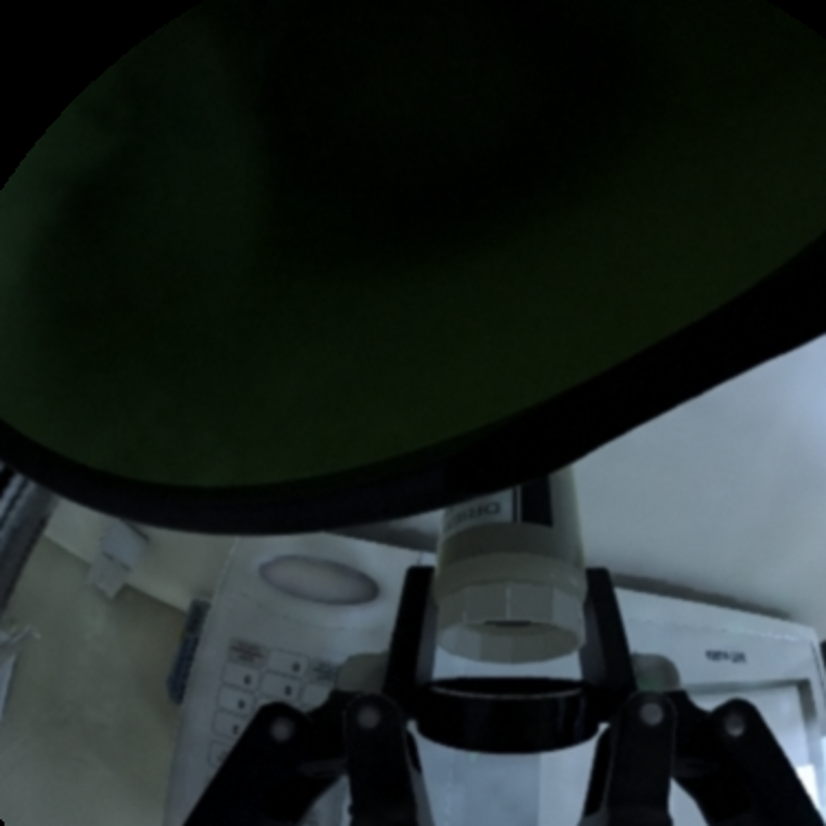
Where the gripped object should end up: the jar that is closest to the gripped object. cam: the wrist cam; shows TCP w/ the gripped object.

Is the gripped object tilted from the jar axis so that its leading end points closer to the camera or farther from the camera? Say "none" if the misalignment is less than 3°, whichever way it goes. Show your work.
If it were straight, the gripped object would be seen about 78° from end-on
It's seen about 97° from end-on
Its back end leans 97 - 78 = 19° farther from the camera, so its leading end points closer to the camera
=> Closer

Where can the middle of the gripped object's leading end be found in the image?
(508, 684)

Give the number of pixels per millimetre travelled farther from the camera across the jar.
1.2

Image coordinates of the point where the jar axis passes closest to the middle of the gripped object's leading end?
(509, 685)
